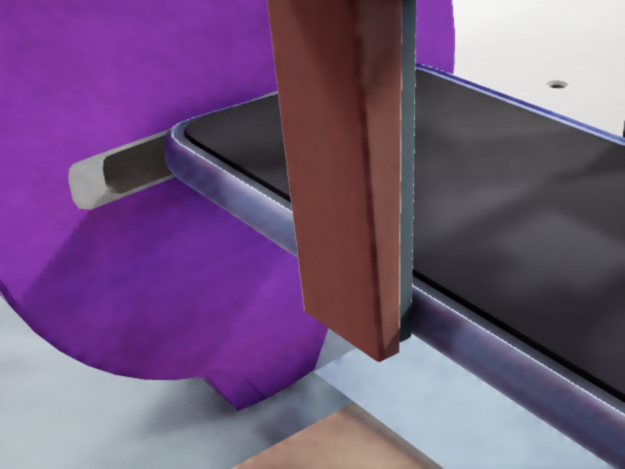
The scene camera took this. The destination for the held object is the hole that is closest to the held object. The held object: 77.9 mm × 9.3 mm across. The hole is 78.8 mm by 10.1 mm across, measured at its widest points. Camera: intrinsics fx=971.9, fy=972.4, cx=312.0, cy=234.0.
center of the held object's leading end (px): (286, 104)
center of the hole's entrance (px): (250, 124)
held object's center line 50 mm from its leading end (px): (425, 171)
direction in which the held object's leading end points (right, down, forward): [-0.60, -0.37, 0.71]
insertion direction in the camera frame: [-0.61, -0.38, 0.70]
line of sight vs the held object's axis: 40°
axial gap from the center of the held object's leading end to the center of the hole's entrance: 0 mm
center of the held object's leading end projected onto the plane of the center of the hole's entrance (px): (285, 104)
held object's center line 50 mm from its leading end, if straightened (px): (427, 172)

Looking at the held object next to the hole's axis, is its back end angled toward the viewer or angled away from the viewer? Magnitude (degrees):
toward, 1°

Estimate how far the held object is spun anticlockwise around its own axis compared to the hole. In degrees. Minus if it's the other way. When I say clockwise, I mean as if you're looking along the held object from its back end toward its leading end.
-3

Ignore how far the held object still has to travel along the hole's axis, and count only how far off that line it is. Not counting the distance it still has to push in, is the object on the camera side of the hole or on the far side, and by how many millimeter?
On the far side, 7 mm.

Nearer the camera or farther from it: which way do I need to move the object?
Nearer the camera.

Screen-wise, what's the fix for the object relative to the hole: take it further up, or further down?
Take it further down on the screen.

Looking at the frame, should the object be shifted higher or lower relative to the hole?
Lower
